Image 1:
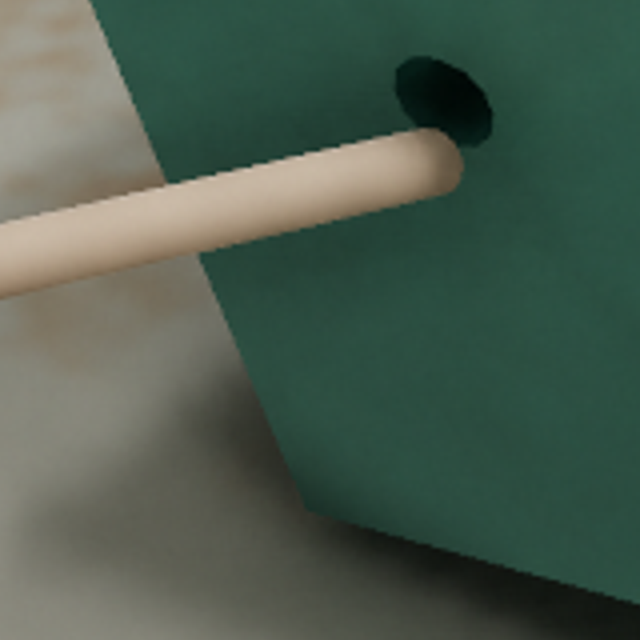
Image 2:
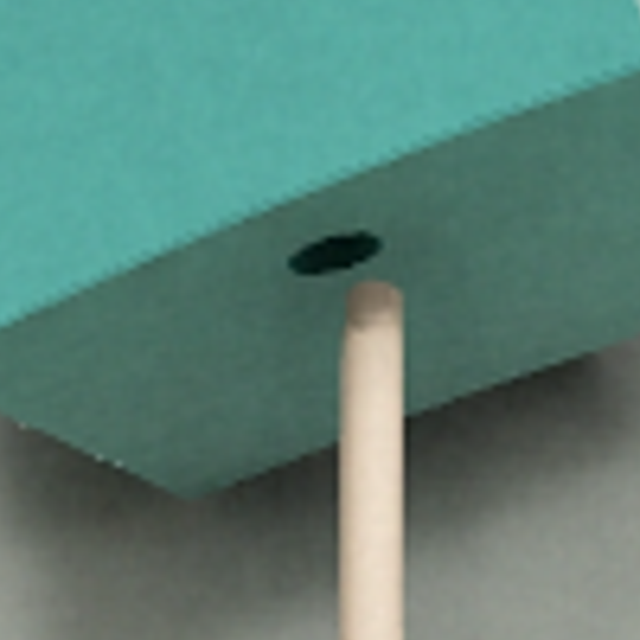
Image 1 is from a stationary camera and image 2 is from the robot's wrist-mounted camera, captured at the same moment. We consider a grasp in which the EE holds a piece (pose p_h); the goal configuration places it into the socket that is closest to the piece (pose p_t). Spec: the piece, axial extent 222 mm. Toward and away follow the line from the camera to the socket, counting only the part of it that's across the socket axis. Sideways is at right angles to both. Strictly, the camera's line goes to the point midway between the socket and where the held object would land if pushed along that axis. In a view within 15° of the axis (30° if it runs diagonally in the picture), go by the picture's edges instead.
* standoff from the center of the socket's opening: 3 mm
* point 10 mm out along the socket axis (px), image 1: [340, 173]
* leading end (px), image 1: [443, 158]
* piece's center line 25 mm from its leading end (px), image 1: [99, 243]
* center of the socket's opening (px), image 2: [335, 254]
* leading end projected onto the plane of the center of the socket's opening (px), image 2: [362, 258]
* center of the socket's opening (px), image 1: [442, 101]
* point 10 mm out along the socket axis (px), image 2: [368, 371]
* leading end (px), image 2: [372, 292]
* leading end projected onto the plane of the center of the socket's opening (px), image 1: [472, 137]
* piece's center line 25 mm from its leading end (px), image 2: [378, 579]

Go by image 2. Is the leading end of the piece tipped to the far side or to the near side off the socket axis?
far side

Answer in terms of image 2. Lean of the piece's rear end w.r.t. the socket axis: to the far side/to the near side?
near side
